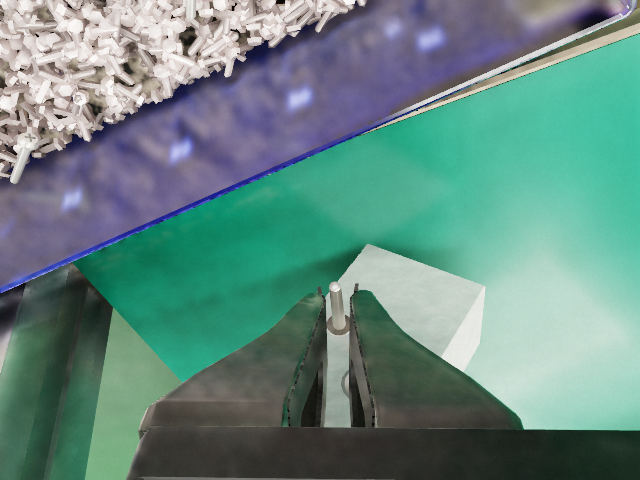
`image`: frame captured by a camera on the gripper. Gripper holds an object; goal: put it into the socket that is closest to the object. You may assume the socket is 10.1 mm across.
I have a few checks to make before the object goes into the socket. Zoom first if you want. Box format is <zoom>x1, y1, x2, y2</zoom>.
<zoom>230, 190, 450, 410</zoom>
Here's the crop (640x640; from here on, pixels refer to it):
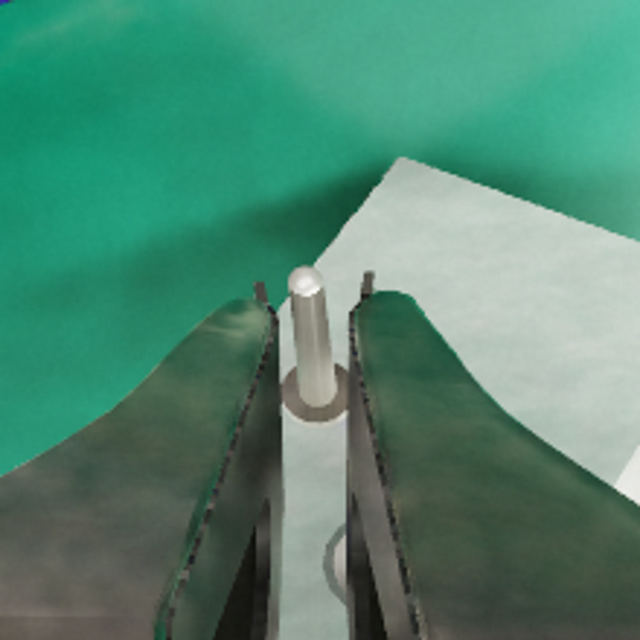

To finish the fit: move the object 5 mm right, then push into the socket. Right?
No. Swing the object's tail end 10 degrees away from the camera, pivoting on its leading end. Then make that move, and push it straight in.
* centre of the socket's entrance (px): (390, 561)
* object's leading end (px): (319, 404)
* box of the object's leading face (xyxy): [282, 372, 356, 436]
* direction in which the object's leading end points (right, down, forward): [0.07, 0.59, 0.81]
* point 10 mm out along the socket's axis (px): (386, 492)
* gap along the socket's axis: 22 mm
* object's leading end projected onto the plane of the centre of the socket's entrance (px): (335, 566)
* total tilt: 10 degrees
